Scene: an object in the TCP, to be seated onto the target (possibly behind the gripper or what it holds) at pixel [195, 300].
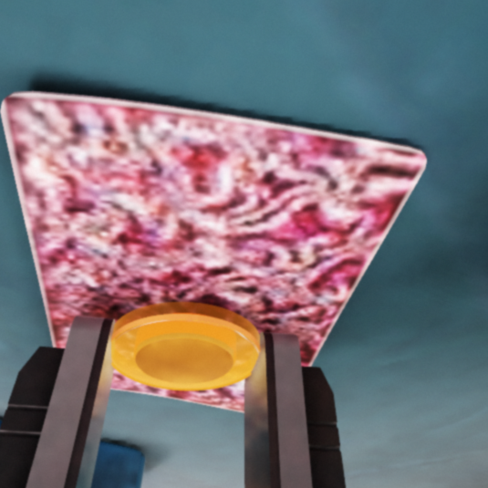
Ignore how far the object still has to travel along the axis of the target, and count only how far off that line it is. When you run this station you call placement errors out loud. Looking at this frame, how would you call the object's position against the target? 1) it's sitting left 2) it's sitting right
1

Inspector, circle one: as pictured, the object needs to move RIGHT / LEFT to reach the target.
Right

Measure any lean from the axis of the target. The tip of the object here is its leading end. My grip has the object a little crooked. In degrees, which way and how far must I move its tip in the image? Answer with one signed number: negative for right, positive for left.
-2°

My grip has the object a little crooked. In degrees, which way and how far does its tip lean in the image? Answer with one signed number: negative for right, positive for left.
2°

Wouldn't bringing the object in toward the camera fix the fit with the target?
Yes

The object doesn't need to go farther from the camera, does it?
No, it doesn't.

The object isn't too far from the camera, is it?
Yes, it is.
